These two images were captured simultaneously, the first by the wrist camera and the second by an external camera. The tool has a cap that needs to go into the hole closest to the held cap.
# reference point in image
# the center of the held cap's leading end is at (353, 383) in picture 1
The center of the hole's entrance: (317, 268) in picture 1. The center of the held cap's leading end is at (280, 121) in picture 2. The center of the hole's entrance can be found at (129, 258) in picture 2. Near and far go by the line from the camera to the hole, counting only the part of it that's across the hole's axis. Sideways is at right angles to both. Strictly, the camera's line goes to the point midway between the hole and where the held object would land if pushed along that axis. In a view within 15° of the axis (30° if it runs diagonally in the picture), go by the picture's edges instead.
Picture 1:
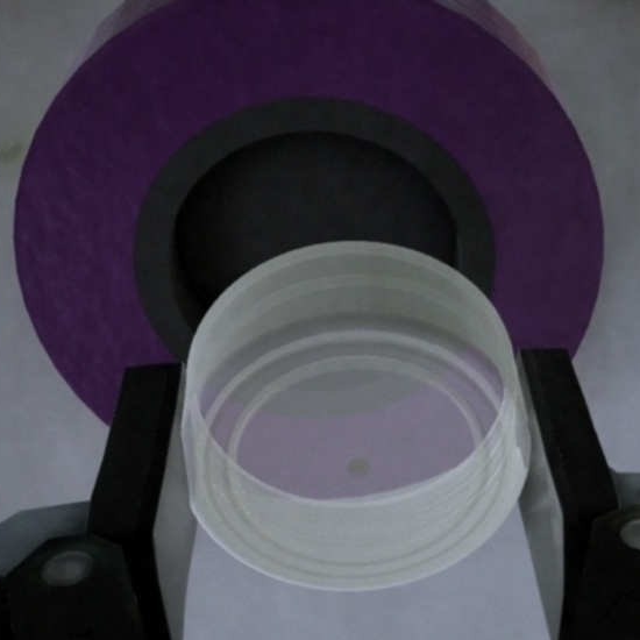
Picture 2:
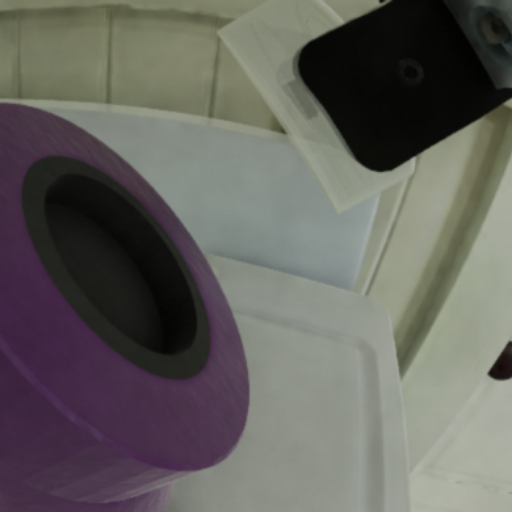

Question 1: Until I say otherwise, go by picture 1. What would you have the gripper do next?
Swing the cap's rear end 3.3° toward the viewer, pivoting on its leading end. Move the cap 5 mm to the left and 5 mm away from the viewer. Then push it straight in.
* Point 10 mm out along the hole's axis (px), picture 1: (316, 297)
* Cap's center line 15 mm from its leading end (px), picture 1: (356, 452)
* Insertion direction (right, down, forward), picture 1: [-0.11, -0.52, 0.84]
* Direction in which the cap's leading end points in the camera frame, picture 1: [-0.12, -0.57, 0.81]
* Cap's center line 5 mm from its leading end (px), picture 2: (301, 109)
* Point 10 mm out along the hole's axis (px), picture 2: (164, 232)
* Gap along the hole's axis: 43 mm
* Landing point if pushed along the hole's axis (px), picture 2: (122, 234)
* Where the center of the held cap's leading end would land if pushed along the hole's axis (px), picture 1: (349, 242)
